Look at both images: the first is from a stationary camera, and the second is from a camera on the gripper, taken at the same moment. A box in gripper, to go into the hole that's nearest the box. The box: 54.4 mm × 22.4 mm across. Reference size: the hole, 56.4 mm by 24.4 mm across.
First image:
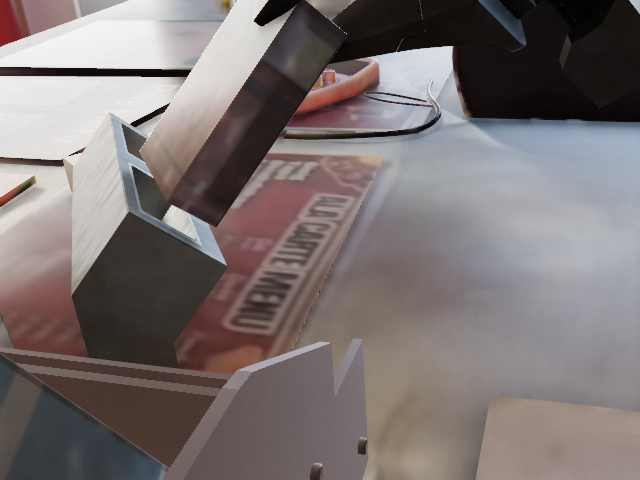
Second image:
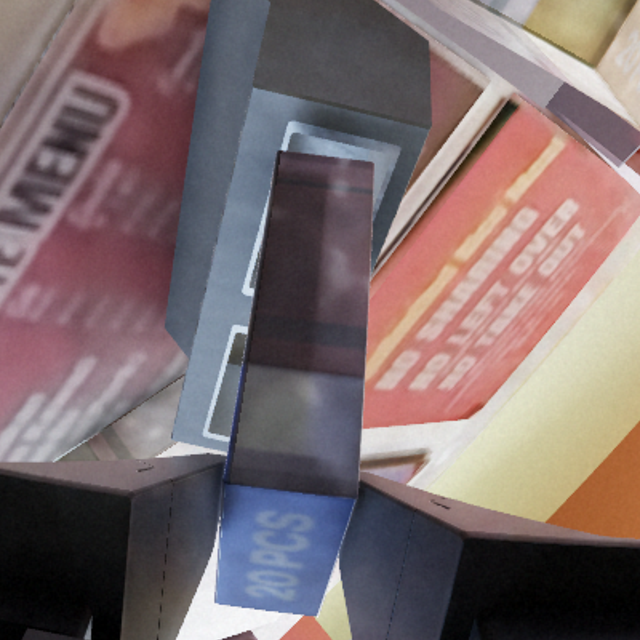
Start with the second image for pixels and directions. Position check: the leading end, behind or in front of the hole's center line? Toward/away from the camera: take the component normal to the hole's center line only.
in front

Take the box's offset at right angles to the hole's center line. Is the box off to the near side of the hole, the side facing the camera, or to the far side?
near

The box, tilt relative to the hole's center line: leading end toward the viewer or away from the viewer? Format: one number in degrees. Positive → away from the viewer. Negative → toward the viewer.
-0.2

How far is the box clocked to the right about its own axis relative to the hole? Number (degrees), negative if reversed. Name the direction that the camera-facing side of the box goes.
-7.2

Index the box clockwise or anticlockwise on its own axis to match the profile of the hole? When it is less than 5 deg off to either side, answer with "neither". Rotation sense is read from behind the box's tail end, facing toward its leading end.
clockwise
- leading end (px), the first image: (175, 187)
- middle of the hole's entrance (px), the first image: (162, 200)
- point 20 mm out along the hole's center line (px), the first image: (190, 160)
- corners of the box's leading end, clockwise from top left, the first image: (138, 151), (182, 175), (217, 228), (166, 202)
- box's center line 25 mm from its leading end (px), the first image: (210, 135)
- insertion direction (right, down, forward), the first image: [-0.58, 0.80, 0.15]
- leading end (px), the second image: (313, 239)
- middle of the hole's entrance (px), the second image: (315, 226)
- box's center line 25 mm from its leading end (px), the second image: (305, 318)
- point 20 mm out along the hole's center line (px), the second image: (308, 285)
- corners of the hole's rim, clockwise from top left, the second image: (291, 131), (393, 155), (334, 307), (248, 287)
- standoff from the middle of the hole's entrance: 8.0 mm
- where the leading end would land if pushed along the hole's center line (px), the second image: (316, 217)
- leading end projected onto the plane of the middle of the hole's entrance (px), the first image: (164, 204)

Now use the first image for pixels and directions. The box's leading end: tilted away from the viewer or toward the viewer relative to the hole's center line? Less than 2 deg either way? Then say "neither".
neither
